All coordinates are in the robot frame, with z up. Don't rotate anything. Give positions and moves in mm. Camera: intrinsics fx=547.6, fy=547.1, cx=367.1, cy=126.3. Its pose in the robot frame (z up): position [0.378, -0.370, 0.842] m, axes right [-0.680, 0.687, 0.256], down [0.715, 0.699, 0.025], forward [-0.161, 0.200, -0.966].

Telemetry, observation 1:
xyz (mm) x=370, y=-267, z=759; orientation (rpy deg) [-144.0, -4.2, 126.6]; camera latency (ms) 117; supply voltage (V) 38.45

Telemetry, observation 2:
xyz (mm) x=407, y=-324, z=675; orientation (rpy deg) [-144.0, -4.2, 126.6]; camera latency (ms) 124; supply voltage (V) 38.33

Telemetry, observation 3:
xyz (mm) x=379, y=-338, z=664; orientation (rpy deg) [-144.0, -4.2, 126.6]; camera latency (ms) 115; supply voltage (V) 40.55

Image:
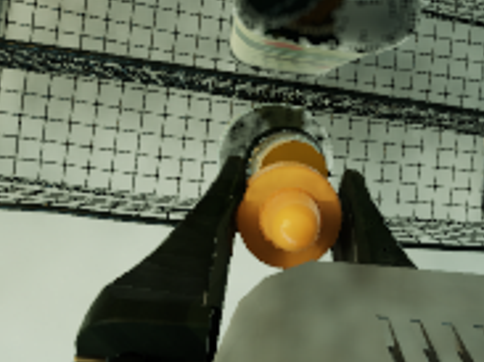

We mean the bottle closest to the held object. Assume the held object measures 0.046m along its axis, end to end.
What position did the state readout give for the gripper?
x=379, y=-338, z=664
